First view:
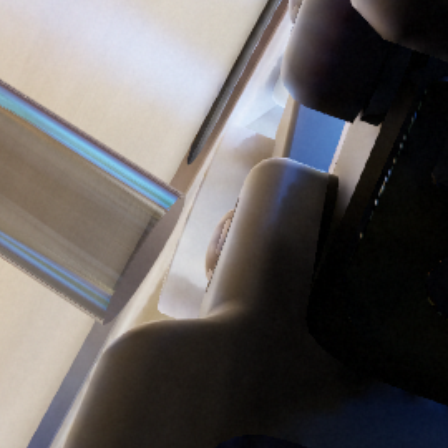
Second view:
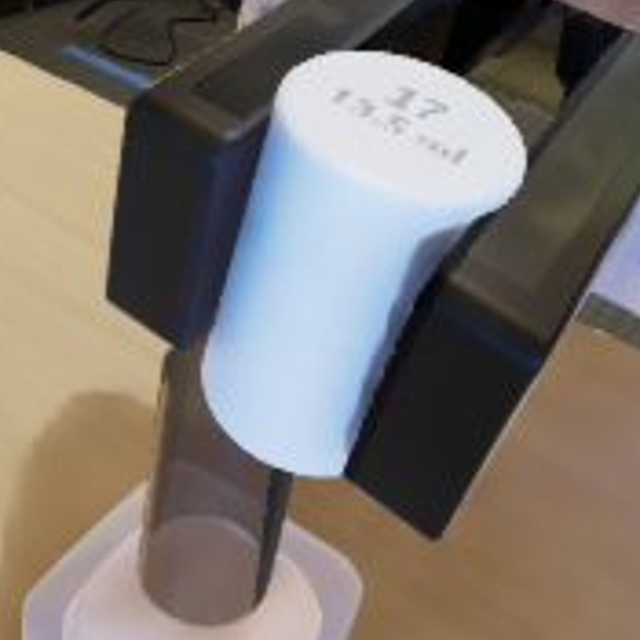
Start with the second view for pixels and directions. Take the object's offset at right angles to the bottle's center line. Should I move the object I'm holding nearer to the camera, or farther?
I should move it farther.

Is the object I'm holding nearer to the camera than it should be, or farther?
It's nearer than it should be.

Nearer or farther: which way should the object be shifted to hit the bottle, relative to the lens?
Farther

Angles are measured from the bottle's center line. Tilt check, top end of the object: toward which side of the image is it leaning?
Right

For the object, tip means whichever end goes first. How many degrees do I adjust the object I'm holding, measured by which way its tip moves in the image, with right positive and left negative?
5°

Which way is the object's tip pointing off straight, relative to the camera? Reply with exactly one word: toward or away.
away

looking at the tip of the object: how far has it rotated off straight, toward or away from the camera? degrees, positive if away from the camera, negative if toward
+9°

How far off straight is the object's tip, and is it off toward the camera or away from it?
9°, away from the camera

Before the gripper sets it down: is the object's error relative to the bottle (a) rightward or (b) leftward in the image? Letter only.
a
